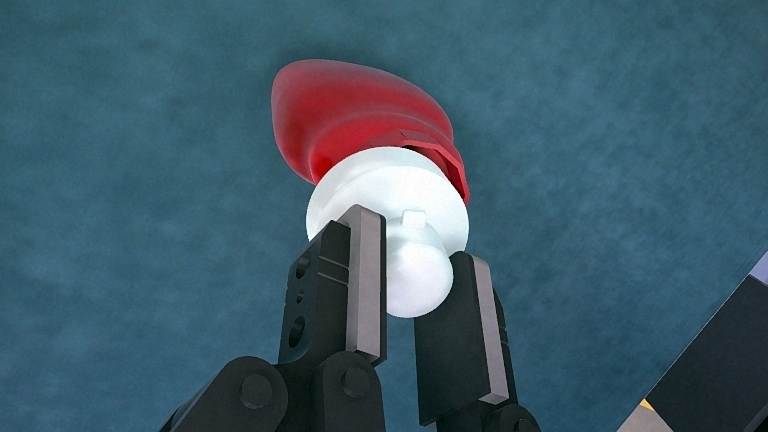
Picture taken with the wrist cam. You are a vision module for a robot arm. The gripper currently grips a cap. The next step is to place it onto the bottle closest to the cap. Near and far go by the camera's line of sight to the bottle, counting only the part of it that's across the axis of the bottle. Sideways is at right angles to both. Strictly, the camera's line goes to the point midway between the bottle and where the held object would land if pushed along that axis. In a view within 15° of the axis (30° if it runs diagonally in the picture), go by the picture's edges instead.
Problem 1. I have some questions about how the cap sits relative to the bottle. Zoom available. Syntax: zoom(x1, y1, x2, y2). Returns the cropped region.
zoom(210, 40, 530, 360)
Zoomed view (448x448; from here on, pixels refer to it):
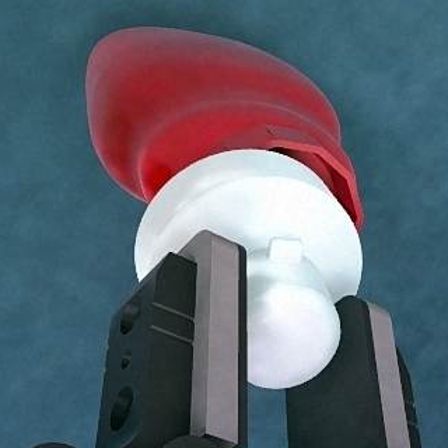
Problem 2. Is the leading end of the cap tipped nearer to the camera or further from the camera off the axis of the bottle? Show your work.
If it were straight, the cap would be seen about 24° from end-on
It's seen about 31° from end-on
Its rear end leans 31 - 24 = 7° further from the camera, so its leading end points nearer to the camera
=> nearer
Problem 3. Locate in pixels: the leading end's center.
[239, 246]
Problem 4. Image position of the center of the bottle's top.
[278, 226]
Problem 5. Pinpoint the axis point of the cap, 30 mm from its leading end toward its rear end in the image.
[278, 328]
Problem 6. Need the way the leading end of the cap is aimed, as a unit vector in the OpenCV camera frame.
[-0.23, -0.46, 0.86]
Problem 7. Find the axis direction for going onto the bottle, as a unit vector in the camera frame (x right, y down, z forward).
[-0.18, -0.37, 0.91]
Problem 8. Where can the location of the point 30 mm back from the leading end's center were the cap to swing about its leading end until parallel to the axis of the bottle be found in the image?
[270, 312]
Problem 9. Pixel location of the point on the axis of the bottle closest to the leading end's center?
[282, 233]
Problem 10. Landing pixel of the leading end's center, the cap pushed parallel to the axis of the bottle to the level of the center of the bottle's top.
[235, 238]
